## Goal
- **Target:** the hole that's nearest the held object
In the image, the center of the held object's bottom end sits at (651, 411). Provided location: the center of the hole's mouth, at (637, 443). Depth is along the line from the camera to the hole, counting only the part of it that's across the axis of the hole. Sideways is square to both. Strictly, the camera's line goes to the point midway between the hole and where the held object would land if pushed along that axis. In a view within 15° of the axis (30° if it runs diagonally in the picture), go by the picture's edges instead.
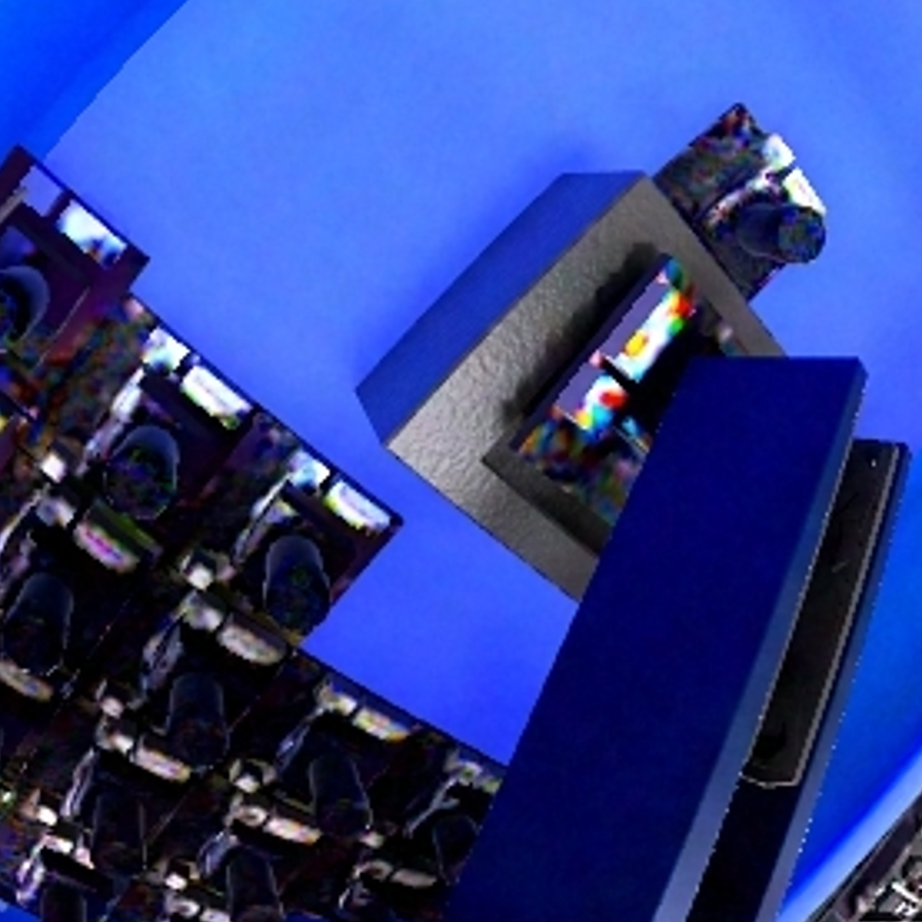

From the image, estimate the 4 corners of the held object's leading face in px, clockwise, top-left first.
(662, 252), (766, 385), (643, 549), (507, 445)

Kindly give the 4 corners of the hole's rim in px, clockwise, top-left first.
(644, 277), (772, 430), (632, 590), (476, 458)

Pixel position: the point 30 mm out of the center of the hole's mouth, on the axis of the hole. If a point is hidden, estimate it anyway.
(729, 502)

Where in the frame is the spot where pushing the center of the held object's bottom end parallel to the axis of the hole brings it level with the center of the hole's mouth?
(637, 403)

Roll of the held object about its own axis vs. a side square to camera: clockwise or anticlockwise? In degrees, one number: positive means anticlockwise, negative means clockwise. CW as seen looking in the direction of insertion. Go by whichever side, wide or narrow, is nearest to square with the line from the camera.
-11

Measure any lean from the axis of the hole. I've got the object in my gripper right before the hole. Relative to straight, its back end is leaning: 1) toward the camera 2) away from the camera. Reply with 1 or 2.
2

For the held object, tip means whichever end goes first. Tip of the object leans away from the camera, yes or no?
No

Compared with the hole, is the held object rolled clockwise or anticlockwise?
Anticlockwise

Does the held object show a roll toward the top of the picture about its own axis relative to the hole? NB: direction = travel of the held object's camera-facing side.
No

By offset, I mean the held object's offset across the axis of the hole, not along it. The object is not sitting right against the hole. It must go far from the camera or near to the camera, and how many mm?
Far from the camera, by 4.0 mm.
